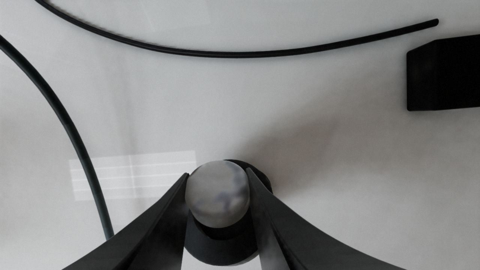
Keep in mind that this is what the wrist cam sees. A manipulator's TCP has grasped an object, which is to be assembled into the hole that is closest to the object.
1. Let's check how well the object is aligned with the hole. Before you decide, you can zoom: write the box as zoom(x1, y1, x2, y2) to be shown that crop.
zoom(170, 140, 290, 260)
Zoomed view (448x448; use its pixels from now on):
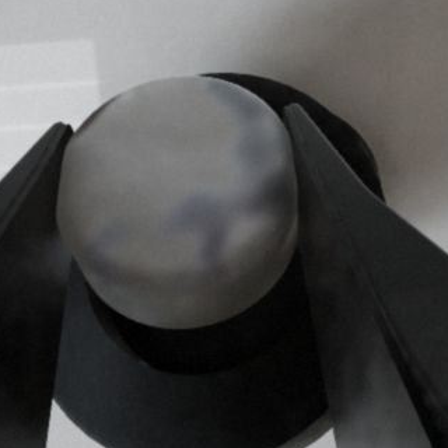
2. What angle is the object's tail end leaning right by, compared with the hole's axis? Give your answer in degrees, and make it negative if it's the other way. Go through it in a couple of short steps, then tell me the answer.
Leading end at (189,215)
10 mm back along its center line: (182,186)
If it were straight, that would be at (174,198)
The difference has a component of 6.5 px right
At about 5.5 px/mm, that's 6.5 / 5.5 = 1.2 mm
Its tail end leans asin(1.2 / 10) = 7° that way, so its leading end points left
=> 7
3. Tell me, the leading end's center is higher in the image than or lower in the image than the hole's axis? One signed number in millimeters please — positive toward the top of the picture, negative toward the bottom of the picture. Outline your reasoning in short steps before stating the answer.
Leading end at (189,215), hole at (200,239)
Gap along the axis ≈ 8.8 mm
Pushed straight in, it lands at (200,228)
Its miss has a component of 11.0 px toward the top of the picture
Scale that way ≈ 5.24 px/mm
Offset = 11.0 / 5.24 = 2.1 mm
=> 2.1
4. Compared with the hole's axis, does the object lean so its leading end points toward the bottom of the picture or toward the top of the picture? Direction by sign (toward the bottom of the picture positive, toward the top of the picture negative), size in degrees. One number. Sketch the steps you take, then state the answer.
Leading end at (189,215)
10 mm back along its center line: (182,186)
If it were straight, that would be at (174,198)
The difference has a component of 11.5 px toward the top of the picture
At about 5.63 px/mm, that's 11.5 / 5.63 = 2.0 mm
Its tail end leans asin(2.0 / 10) = 12° that way, so its leading end points toward the bottom of the picture
=> 12
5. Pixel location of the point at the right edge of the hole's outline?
(321,233)
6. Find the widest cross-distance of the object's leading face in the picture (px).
230
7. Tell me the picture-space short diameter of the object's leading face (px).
201
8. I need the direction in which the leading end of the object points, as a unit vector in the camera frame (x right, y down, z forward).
[0.05, 0.73, 0.68]
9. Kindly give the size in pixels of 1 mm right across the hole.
5.0
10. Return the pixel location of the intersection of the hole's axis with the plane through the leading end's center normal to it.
(188,226)
